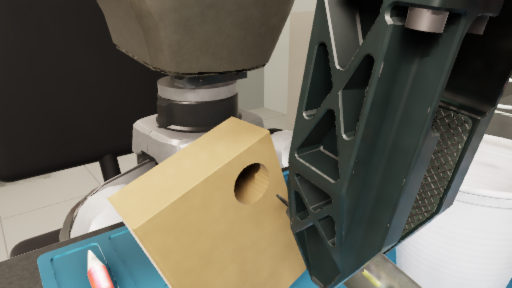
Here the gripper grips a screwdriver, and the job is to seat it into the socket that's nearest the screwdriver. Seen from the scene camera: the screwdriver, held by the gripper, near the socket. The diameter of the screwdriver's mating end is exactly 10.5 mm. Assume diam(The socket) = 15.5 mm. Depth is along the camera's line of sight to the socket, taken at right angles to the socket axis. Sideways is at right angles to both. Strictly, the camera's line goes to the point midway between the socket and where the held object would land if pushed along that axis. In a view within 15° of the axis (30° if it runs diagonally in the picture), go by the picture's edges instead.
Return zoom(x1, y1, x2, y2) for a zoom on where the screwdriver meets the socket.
zoom(210, 120, 310, 220)
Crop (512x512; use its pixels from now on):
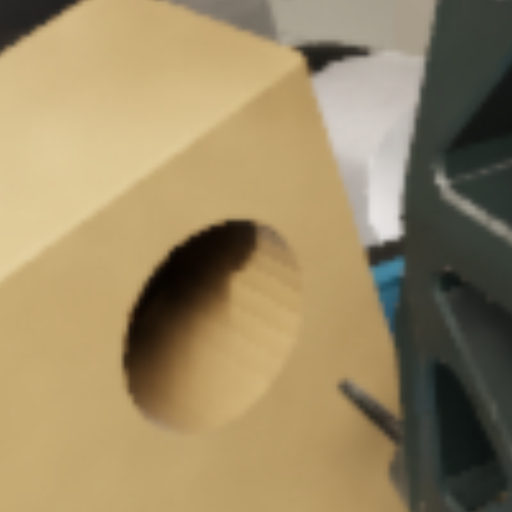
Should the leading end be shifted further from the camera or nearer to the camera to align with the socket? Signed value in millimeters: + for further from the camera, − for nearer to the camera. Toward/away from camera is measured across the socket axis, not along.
-2.0
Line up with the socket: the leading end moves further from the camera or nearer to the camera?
nearer
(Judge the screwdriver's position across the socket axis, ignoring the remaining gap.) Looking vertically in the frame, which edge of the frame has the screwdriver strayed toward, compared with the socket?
The top edge
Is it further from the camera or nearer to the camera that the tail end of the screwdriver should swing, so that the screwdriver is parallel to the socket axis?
nearer
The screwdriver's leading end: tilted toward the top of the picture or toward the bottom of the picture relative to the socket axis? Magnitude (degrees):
9° up
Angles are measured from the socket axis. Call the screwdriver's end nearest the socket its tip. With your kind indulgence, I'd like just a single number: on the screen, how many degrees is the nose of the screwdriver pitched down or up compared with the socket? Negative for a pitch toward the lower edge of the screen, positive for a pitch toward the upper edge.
+9°
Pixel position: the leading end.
(342, 383)
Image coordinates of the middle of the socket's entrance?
(216, 327)
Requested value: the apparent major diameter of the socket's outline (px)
228
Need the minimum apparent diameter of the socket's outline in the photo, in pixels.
159
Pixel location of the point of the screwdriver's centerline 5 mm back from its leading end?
(394, 428)
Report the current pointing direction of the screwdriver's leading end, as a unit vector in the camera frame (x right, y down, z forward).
[-0.62, -0.48, 0.62]
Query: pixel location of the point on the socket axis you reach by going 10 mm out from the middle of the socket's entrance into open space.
(312, 383)
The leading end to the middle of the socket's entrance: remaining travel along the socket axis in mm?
10.4 mm
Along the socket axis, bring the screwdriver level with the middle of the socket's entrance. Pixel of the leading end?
(241, 326)
